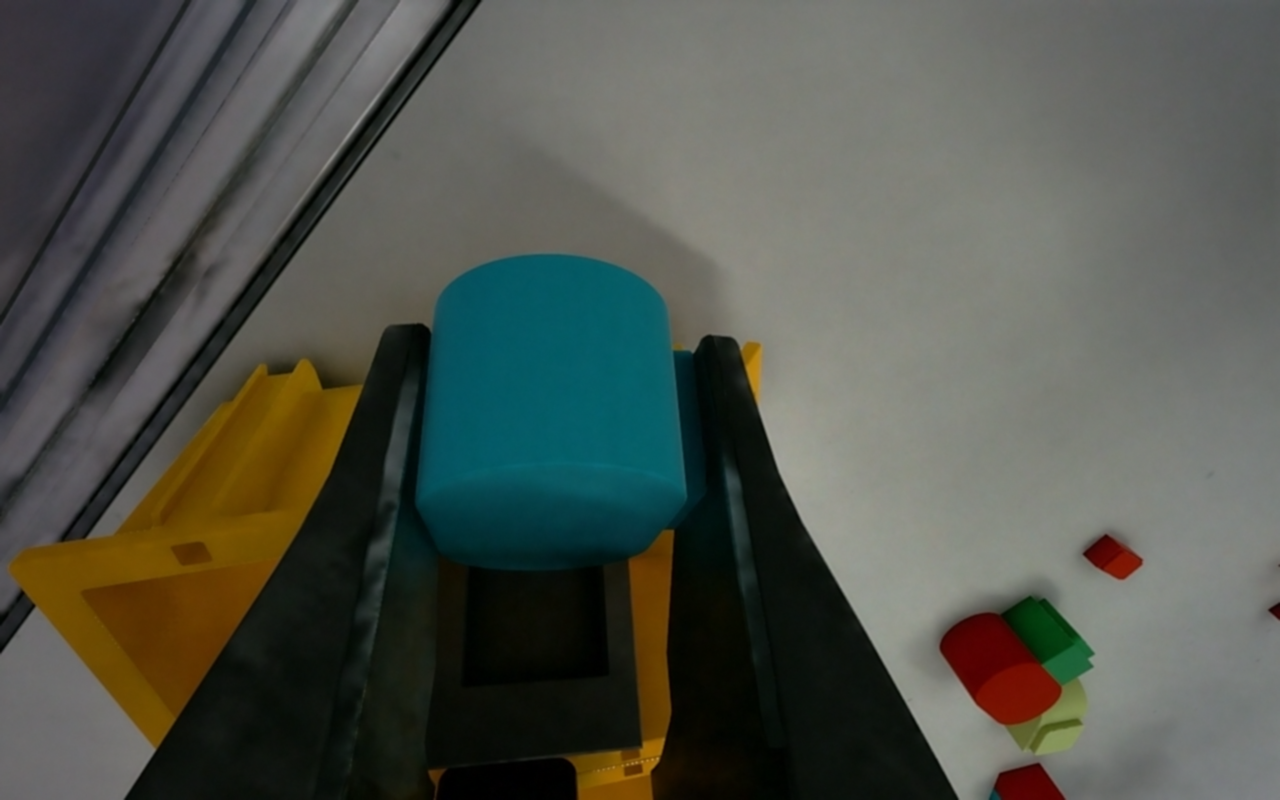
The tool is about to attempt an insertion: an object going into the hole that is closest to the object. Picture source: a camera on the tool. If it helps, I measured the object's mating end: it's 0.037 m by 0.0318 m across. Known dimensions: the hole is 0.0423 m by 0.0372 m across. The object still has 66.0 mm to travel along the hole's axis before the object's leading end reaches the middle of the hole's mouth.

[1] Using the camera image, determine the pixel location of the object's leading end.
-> x=544, y=497

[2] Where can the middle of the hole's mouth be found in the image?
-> x=536, y=614

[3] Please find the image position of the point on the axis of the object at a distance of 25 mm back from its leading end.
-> x=549, y=456

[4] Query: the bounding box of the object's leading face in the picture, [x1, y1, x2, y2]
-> [507, 430, 580, 571]

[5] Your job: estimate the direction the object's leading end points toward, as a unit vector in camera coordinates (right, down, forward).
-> [-0.17, 0.44, 0.88]

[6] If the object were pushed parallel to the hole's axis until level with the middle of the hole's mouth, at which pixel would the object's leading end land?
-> x=534, y=570

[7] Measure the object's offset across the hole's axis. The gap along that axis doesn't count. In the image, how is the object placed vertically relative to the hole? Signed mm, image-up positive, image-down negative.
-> +13.1 mm

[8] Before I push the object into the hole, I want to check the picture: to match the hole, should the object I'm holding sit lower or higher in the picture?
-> lower

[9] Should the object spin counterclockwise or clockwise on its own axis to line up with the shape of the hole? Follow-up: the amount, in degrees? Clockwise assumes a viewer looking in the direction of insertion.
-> 1° counterclockwise

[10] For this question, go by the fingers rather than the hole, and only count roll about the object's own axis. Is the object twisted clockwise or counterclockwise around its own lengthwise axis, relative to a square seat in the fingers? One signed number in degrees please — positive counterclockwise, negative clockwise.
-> 1

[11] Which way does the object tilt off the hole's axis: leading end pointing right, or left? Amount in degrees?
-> 1° right

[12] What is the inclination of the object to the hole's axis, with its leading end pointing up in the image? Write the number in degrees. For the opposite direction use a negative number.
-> 3
